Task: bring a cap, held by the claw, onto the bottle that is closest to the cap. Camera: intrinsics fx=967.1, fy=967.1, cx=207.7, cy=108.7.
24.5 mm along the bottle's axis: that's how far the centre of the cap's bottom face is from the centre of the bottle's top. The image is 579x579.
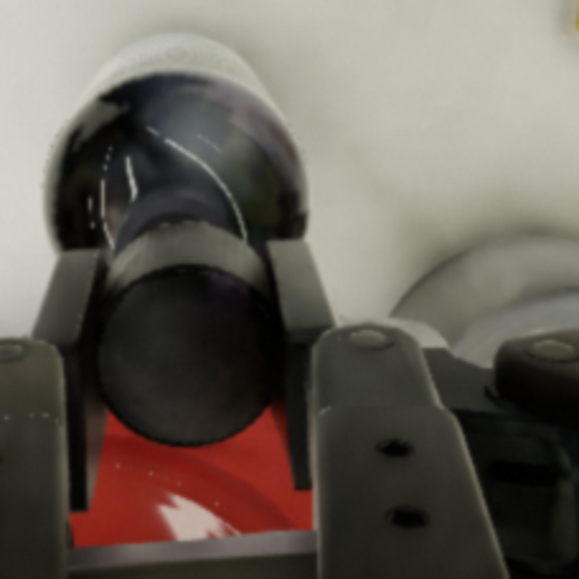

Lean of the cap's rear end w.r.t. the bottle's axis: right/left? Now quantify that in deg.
0°
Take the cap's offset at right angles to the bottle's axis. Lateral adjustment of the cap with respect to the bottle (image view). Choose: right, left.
Left
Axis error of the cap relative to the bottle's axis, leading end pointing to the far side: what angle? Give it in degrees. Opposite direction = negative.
+1
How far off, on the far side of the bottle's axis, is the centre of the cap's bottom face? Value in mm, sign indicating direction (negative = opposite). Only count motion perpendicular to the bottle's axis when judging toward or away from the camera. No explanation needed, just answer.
+0.2
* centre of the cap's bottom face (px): (187,305)
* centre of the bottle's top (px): (175,256)
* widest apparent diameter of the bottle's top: 124 px
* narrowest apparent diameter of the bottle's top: 118 px
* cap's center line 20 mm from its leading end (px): (189,357)
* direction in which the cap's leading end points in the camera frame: [-0.03, -0.14, 0.99]
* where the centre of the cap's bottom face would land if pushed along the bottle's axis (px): (186,257)
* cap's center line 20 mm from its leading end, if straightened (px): (189,358)
